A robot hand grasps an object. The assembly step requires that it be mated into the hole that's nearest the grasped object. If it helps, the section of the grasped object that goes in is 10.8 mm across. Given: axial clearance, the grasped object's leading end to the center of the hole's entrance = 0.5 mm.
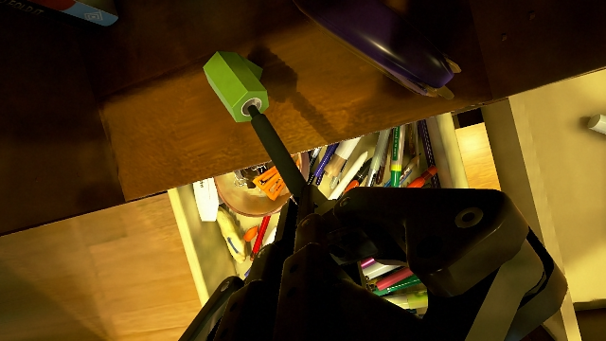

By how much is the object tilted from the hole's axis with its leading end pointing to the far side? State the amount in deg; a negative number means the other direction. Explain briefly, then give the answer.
If it were straight, the object would be seen about 52° from end-on
It's seen about 52° from end-on
Its tail end leans 52 - 52 = 0°
So: 0

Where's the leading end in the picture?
[251, 107]

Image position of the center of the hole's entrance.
[251, 107]

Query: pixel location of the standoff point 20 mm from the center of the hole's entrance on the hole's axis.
[267, 128]

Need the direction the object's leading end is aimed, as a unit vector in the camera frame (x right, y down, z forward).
[-0.48, -0.78, 0.39]

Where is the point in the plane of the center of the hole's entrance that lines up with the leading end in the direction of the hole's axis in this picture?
[251, 107]

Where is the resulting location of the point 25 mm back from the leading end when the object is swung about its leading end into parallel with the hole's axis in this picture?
[272, 135]
